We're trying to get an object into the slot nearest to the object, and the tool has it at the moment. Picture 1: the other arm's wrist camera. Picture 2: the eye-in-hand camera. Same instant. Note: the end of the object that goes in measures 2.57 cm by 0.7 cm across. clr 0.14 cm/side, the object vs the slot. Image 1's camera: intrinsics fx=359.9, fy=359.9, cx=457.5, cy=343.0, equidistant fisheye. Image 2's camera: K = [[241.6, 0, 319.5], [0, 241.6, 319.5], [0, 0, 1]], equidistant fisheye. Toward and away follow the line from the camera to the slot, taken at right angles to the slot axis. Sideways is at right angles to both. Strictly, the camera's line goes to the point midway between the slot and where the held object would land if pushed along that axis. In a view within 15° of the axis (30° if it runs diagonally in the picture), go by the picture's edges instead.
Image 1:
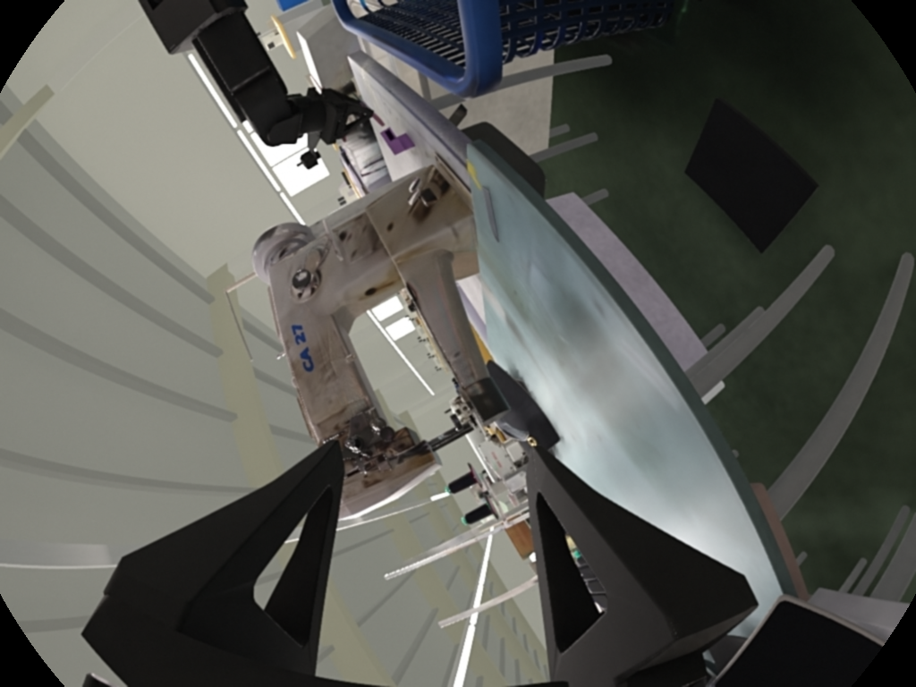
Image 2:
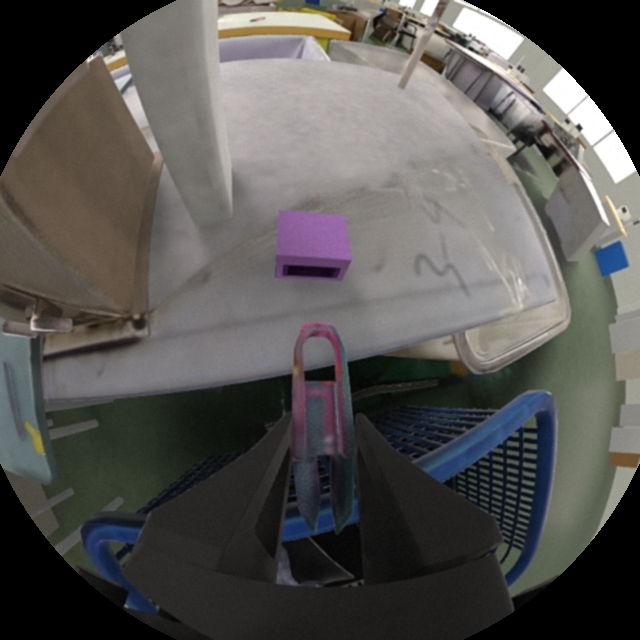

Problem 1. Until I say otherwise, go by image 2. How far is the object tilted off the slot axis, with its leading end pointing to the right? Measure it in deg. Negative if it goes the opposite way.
+0.9

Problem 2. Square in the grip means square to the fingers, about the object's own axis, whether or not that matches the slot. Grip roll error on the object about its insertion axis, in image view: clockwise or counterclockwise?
clockwise

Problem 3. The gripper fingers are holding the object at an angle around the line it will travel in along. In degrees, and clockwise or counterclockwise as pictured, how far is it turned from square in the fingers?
9.1 degrees, clockwise

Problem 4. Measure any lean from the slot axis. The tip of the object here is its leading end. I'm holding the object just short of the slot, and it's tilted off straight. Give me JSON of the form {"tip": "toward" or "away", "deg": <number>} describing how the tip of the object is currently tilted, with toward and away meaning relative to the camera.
{"tip": "away", "deg": 7.6}

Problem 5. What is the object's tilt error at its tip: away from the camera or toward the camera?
The tip is off by 7.6° away from the camera.
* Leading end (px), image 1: (382, 123)
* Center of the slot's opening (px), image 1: (389, 135)
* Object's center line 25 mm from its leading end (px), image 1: (376, 117)
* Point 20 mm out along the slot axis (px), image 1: (386, 129)
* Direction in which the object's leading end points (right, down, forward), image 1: [0.30, 0.00, 0.95]
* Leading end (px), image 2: (318, 325)
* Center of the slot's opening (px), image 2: (311, 271)
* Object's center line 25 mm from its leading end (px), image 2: (320, 370)
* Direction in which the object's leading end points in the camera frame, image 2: [-0.04, -0.86, 0.51]
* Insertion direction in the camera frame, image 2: [-0.06, -0.92, 0.39]
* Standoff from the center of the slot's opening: 35.0 mm
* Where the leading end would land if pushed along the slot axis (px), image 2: (315, 271)
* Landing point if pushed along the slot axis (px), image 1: (389, 134)

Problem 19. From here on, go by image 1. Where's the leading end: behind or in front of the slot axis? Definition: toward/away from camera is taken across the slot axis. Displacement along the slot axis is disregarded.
Behind

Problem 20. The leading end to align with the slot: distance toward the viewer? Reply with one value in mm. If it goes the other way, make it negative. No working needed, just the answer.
+2.3

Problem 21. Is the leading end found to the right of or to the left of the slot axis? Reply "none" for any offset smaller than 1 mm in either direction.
none
